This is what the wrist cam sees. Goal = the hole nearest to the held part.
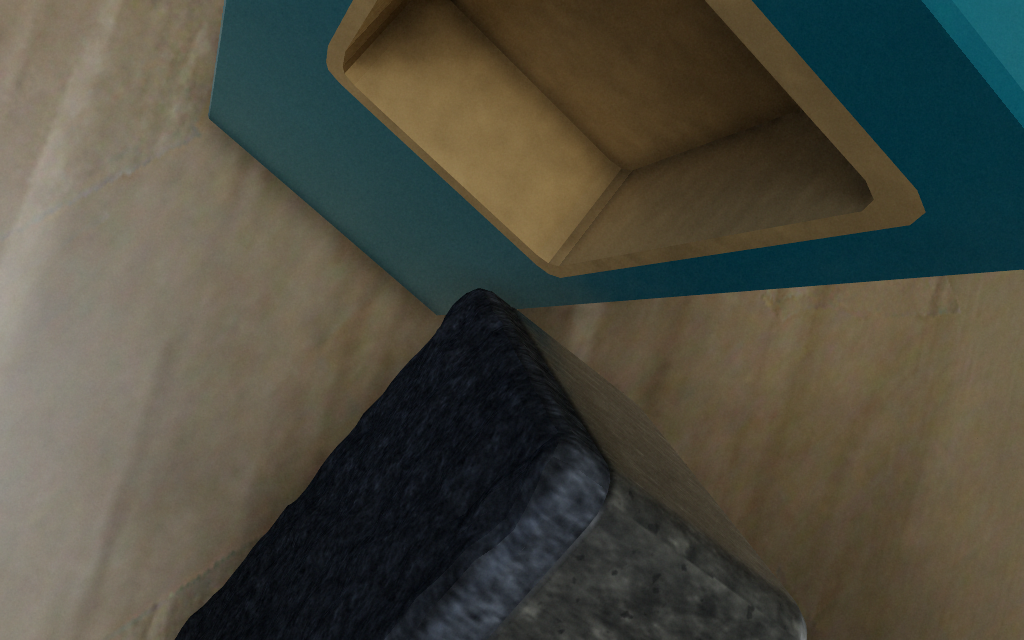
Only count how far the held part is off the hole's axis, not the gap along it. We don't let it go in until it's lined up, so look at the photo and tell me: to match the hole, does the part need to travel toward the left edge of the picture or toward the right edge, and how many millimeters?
Toward the left edge, 23.6 mm

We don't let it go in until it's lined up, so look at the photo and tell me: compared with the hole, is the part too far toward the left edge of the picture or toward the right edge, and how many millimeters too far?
Toward the right edge, 23.6 mm

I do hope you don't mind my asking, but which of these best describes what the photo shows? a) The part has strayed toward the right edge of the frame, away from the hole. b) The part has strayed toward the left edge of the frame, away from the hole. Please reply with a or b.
a

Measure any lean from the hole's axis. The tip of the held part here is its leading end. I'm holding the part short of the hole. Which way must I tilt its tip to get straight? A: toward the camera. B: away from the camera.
B

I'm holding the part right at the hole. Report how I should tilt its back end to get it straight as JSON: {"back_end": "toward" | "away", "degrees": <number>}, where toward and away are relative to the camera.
{"back_end": "toward", "degrees": 21}

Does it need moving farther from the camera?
No.

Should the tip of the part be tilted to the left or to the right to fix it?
The tip should be tilted to the left.

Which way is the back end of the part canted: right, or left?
It's canted left.

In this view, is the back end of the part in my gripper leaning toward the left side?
Yes
